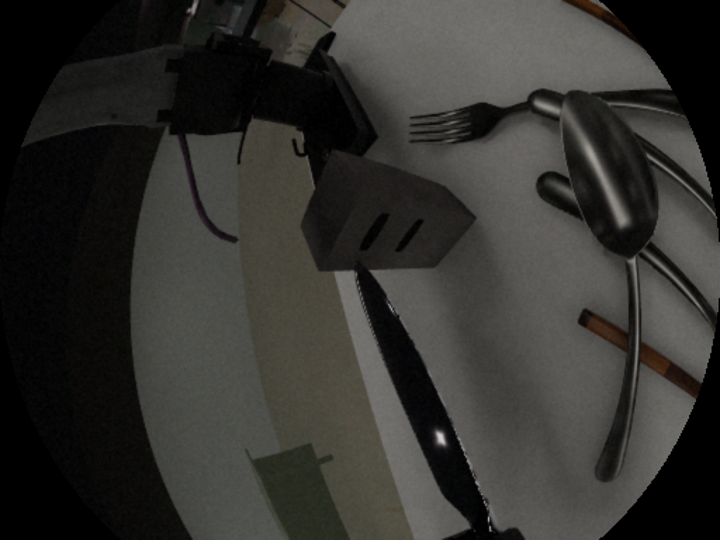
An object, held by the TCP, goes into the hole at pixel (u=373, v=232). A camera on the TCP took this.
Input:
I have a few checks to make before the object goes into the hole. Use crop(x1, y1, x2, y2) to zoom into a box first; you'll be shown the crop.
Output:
crop(280, 180, 480, 380)
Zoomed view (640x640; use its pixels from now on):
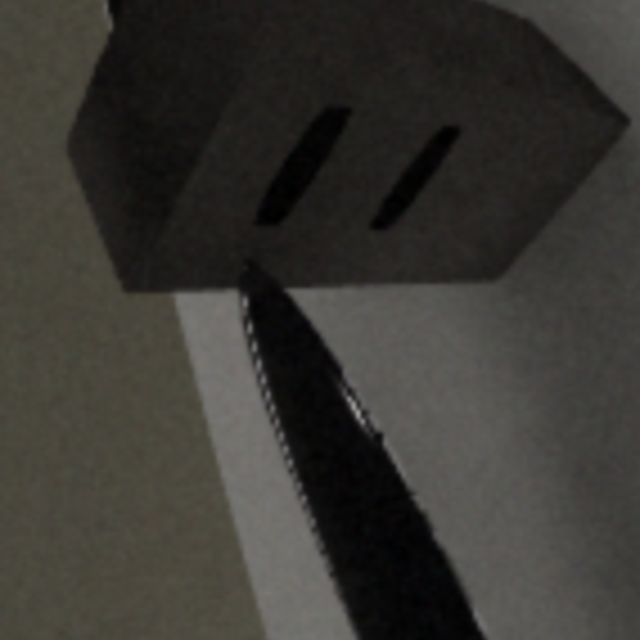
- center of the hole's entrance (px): (300, 169)
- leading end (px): (244, 264)
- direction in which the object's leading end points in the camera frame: [-0.35, -0.74, 0.57]
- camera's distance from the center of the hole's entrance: 10.5 cm
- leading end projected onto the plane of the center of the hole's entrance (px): (229, 236)
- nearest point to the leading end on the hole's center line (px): (318, 196)
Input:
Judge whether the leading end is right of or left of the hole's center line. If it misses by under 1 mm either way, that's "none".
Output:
left
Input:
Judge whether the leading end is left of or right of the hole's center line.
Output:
left
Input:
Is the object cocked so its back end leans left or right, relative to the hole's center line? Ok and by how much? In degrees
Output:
left, 3°
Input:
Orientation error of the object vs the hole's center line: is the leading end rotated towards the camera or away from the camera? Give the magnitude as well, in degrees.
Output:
away, 4°
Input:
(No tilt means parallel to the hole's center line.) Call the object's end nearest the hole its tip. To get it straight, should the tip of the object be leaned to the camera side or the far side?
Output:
Lean it 4° to the camera side.
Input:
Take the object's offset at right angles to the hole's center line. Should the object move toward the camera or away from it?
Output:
toward
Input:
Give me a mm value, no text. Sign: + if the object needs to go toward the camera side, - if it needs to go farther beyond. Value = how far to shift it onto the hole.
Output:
4.8
